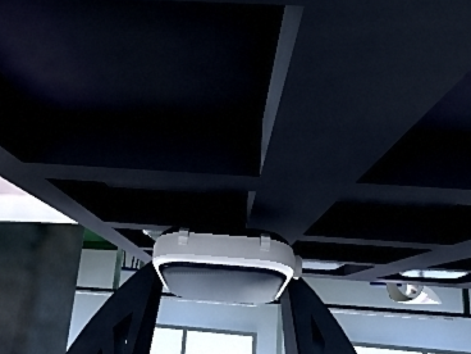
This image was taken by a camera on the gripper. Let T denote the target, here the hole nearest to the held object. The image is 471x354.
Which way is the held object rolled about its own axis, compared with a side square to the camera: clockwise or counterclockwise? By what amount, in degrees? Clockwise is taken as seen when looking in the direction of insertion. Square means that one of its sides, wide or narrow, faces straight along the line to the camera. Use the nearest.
1° counterclockwise
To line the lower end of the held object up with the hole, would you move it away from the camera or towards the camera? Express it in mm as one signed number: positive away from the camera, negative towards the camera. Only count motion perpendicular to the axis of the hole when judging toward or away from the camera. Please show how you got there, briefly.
Leading end at [224, 247], hole at [164, 209]
Gap along the axis ≈ 10.8 mm
Pushed straight in, it lands at [226, 212]
Its miss has a component of 2.7 px towards the camera
Scale that way ≈ 0.72 px/mm
Offset = 2.7 / 0.72 = 3.8 mm
Final answer: 3.8
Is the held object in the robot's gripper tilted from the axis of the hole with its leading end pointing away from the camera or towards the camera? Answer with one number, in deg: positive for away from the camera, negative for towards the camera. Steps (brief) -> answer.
If it were straight, the held object would be seen about 82° from end-on
It's seen about 72° from end-on
Its back end leans 82 - 72 = 10° towards the camera, so its leading end points away from the camera
Final answer: 10
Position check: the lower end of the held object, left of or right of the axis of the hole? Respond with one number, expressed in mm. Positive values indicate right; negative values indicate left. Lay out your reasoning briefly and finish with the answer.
Leading end at [224, 247], hole at [164, 209]
Gap along the axis ≈ 10.8 mm
Pushed straight in, it lands at [226, 212]
Its miss has a component of 62.9 px right
Scale that way ≈ 3.28 px/mm
Offset = 62.9 / 3.28 = 19.2 mm
Final answer: 19.2
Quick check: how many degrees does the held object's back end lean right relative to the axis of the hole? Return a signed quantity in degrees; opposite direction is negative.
-1
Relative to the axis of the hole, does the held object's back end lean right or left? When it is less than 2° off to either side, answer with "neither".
neither
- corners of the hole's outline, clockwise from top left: [43, 177], [257, 191], [246, 231], [103, 221]
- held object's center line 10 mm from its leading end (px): [222, 281]
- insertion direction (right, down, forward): [0.08, -0.97, 0.25]
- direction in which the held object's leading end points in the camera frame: [0.08, -0.91, 0.40]
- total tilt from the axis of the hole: 10°
